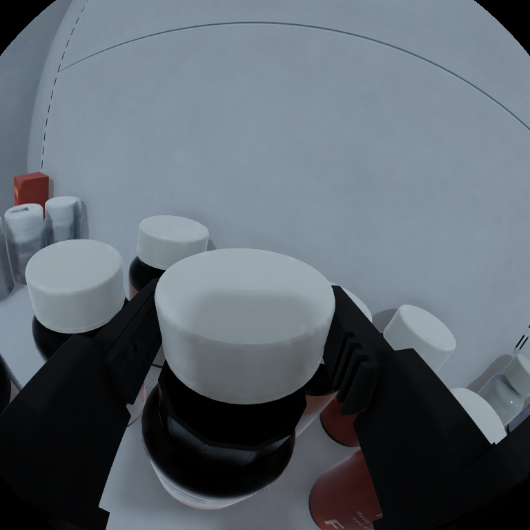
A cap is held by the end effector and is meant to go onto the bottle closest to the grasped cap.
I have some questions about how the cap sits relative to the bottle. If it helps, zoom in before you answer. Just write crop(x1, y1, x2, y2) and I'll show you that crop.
crop(130, 220, 440, 530)
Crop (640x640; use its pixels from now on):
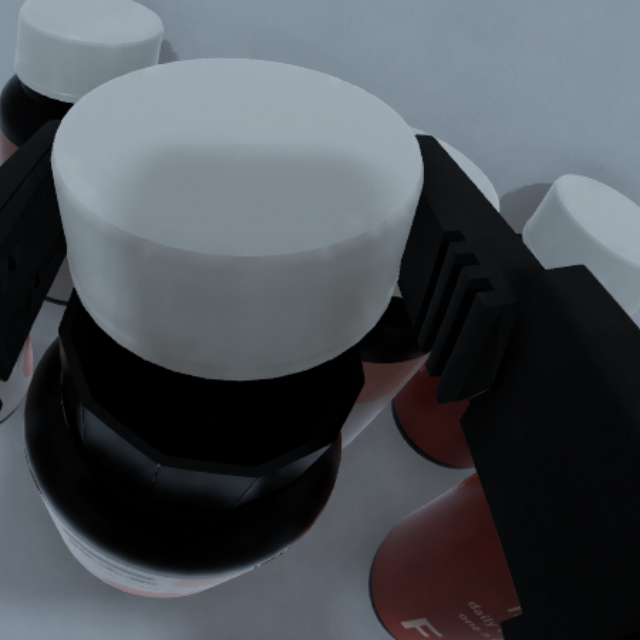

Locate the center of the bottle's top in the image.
x=218, y=333

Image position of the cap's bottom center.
x=234, y=238

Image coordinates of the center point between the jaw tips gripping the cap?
x=237, y=177

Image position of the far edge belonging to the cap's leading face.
x=263, y=154

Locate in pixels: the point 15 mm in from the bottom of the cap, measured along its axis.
x=238, y=152

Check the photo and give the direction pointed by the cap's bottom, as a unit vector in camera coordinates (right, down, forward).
[-0.08, 0.90, 0.42]

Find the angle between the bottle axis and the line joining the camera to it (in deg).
36°

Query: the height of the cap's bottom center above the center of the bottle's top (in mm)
6 mm

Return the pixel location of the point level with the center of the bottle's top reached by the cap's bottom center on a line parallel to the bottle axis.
x=225, y=265

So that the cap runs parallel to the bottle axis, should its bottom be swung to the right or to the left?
Left

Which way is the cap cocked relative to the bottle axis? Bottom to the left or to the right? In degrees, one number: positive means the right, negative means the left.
11

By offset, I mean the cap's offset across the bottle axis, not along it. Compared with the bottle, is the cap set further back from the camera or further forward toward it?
Further back

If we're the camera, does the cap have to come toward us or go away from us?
toward us
